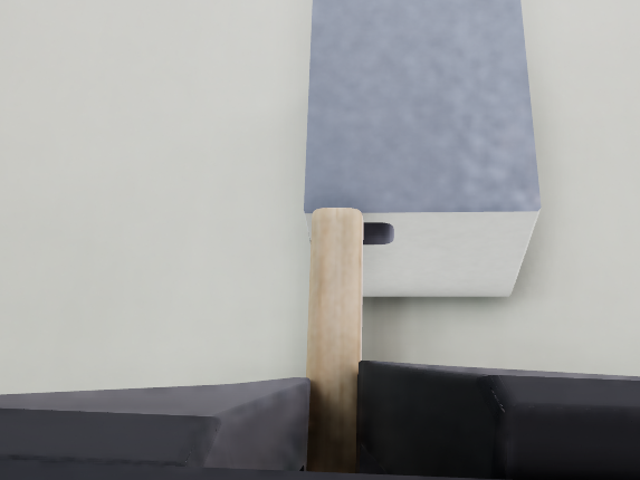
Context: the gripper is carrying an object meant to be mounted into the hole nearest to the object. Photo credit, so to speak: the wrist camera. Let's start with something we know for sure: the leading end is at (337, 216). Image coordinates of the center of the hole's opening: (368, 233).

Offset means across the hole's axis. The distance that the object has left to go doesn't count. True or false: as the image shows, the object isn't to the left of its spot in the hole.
False
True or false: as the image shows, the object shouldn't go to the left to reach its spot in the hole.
True
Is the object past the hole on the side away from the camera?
No
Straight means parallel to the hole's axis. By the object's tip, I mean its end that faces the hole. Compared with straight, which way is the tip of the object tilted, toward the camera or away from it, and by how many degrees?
Toward the camera, 4°
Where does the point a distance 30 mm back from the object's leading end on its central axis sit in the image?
(332, 417)
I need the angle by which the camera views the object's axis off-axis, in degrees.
67 degrees
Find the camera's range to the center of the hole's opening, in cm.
13.4 cm
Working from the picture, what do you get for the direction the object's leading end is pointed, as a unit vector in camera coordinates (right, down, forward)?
[0.03, -0.93, 0.37]
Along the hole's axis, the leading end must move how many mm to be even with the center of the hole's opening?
0.7 mm
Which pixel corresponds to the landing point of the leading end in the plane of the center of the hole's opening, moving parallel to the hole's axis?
(338, 212)
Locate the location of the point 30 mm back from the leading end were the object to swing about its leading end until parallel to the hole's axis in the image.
(333, 414)
